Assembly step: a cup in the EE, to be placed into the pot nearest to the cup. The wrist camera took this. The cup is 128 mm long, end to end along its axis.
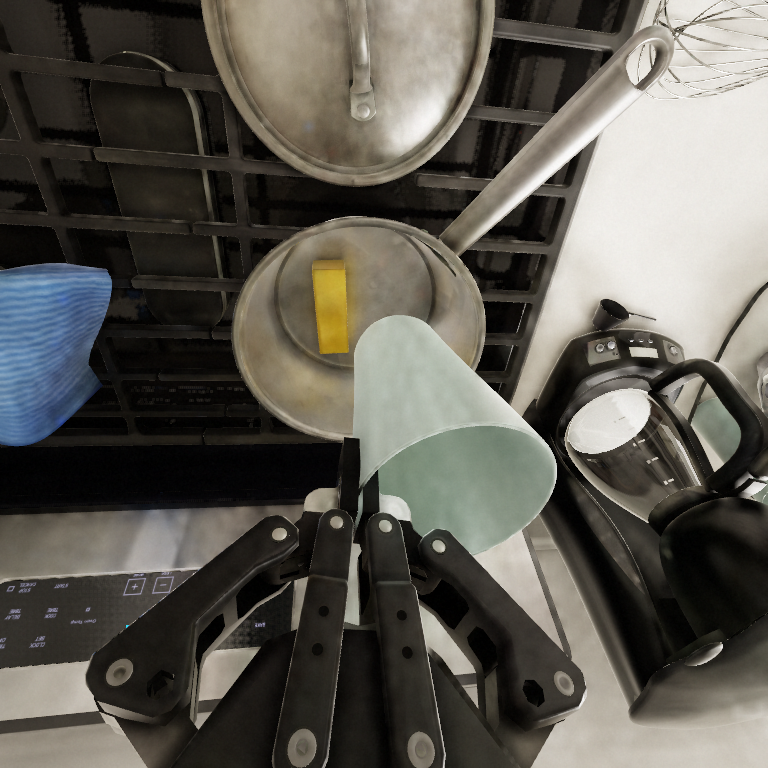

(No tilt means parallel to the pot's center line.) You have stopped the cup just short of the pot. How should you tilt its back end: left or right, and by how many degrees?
Left, 4°
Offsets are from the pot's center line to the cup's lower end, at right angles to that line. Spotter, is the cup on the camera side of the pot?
Yes
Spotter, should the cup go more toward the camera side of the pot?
No
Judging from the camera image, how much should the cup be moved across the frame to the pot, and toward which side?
23 mm toward the left
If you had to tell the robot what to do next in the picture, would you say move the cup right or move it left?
I'd say move it left.
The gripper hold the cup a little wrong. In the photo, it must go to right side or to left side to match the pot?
Left side
